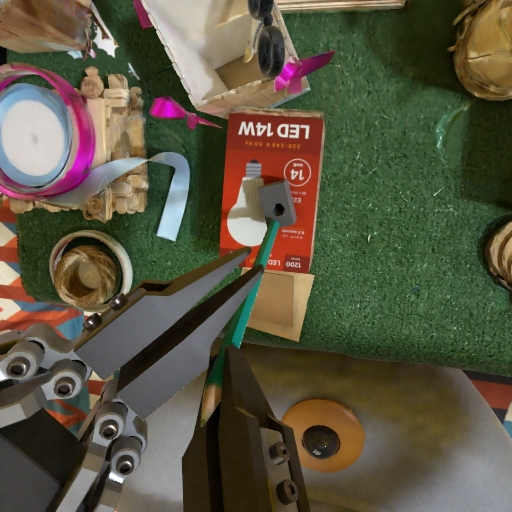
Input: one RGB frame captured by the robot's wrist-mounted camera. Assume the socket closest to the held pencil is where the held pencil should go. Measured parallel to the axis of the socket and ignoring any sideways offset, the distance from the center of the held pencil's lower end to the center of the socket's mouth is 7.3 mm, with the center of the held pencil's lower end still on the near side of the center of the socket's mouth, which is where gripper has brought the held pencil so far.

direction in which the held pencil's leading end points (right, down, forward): [0.17, -0.42, 0.89]
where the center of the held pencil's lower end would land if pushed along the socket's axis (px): (275, 222)
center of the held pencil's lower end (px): (274, 224)
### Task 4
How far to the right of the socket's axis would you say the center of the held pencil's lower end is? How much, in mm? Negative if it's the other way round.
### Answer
-2
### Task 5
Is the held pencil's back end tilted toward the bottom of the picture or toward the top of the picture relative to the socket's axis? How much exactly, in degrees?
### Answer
down, 10°
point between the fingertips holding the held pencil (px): (223, 348)
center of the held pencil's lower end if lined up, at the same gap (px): (276, 211)
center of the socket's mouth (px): (278, 209)
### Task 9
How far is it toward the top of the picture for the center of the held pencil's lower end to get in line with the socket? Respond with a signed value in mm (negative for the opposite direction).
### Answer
9
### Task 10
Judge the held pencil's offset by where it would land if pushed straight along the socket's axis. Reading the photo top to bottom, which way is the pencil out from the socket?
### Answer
Toward the bottom
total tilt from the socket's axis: 10°
